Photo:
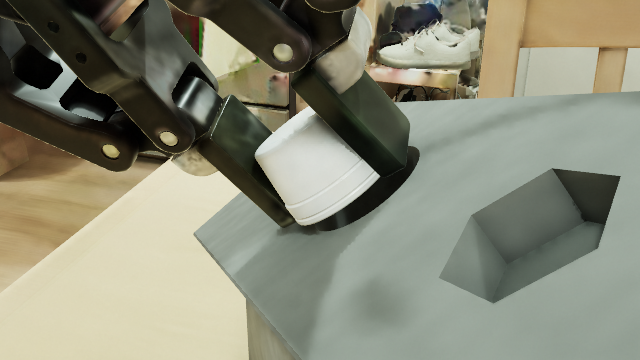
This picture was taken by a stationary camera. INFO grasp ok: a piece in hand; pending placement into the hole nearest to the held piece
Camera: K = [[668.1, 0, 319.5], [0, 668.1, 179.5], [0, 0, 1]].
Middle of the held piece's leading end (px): (344, 188)
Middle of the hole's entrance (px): (365, 187)
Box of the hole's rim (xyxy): [314, 146, 419, 231]
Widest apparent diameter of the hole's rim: 129 px
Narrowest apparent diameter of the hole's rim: 42 px
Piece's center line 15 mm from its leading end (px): (313, 146)
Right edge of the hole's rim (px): (416, 147)
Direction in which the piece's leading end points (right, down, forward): [0.59, 0.78, 0.22]
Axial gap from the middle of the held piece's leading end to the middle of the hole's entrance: 3.4 mm
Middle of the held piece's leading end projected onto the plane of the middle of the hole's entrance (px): (351, 197)
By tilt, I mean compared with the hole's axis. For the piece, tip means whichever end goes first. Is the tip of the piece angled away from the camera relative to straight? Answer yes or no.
no
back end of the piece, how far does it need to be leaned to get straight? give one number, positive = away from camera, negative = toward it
-3°
